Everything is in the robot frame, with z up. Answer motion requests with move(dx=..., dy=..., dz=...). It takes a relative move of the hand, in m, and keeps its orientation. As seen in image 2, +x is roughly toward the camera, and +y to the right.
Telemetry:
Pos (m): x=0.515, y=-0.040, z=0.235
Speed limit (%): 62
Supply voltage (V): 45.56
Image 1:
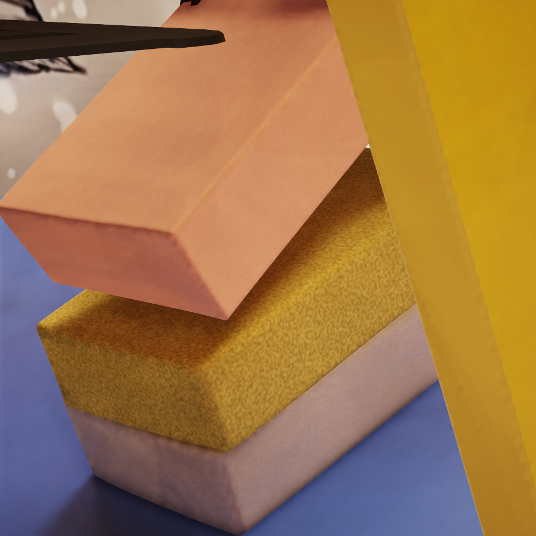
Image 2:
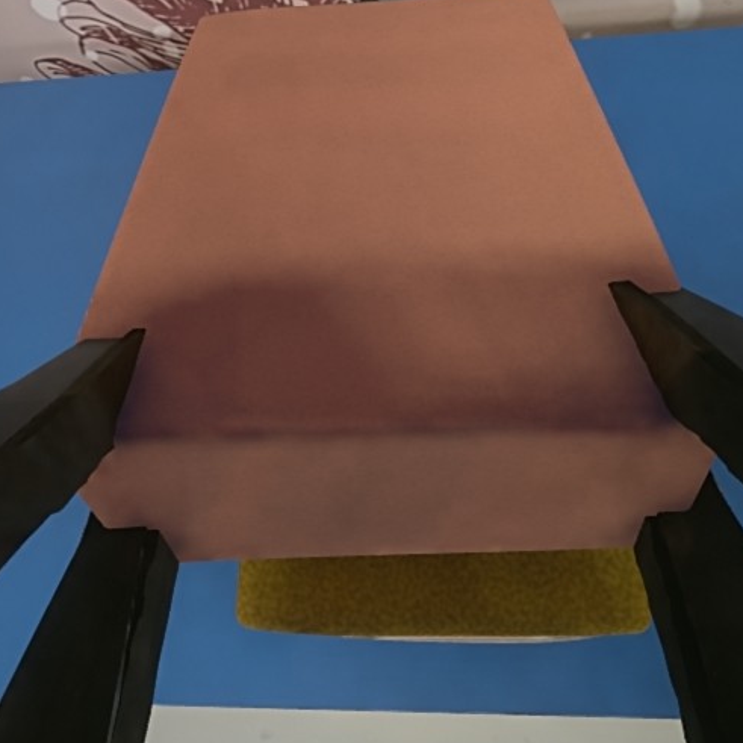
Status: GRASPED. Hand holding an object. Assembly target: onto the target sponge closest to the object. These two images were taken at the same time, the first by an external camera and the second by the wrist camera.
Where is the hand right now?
x=0.515, y=-0.040, z=0.235

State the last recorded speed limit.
62%
